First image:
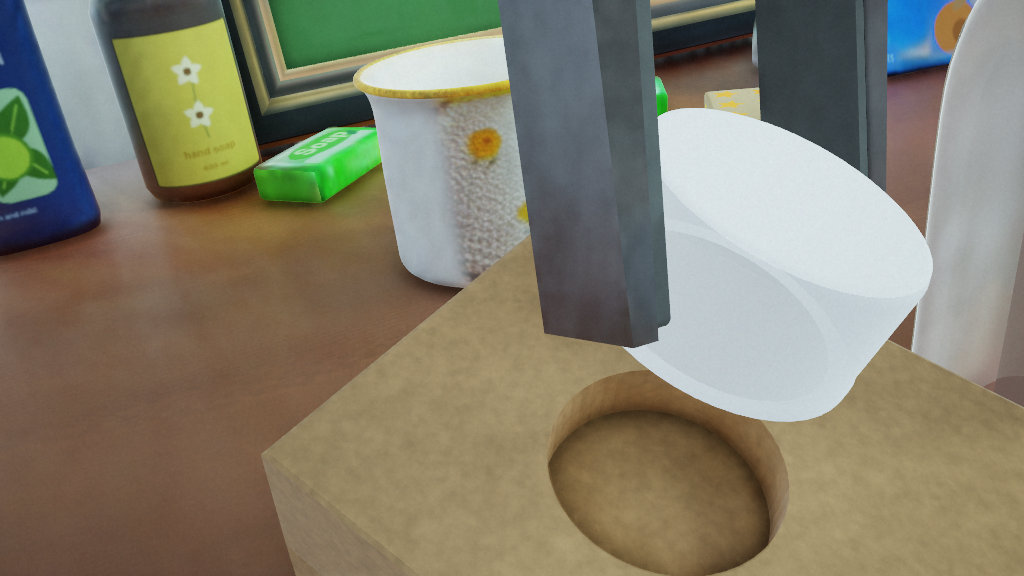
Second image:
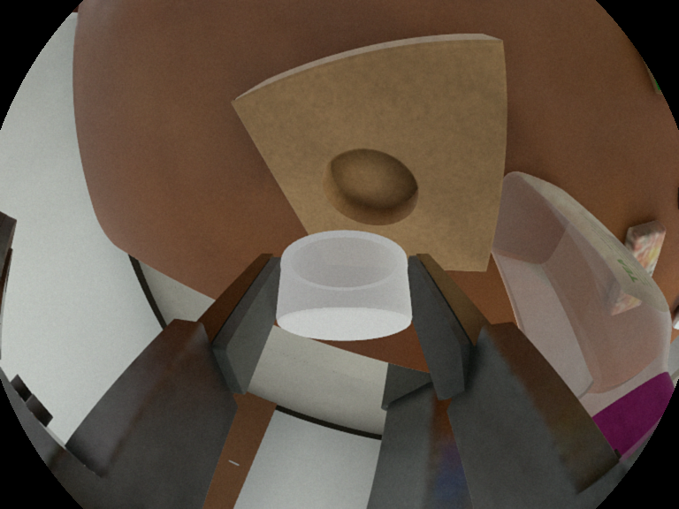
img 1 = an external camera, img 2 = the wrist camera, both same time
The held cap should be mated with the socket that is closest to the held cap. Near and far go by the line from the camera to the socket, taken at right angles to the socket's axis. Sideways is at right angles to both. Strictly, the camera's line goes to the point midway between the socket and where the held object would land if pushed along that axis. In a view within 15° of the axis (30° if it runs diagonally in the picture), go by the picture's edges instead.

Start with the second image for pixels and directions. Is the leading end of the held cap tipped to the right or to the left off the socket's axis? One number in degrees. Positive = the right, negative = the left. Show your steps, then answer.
Leading end at (344, 267)
20 mm back along its center line: (344, 328)
If it were straight, that would be at (325, 324)
The difference has a component of 19.5 px to the right
At about 3.48 px/mm, that's 19.5 / 3.48 = 5.6 mm
Its tail end leans asin(5.6 / 20) = 16° that way, so its leading end points to the left
=> -16
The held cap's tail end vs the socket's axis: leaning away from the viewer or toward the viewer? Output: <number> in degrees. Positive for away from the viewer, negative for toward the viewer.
+2
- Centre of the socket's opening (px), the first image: (667, 462)
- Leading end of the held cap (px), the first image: (715, 307)
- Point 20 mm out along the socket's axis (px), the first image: (690, 389)
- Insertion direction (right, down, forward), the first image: [-0.05, 0.71, 0.70]
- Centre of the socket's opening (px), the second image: (369, 191)
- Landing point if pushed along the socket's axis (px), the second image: (368, 191)
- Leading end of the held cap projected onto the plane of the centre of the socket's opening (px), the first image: (666, 463)
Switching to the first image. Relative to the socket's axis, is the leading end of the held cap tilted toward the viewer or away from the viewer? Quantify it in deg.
Toward, 11 degrees
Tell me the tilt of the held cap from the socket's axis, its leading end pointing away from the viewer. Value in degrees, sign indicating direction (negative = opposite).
-11
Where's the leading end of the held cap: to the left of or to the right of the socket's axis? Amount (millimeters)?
0.0 mm
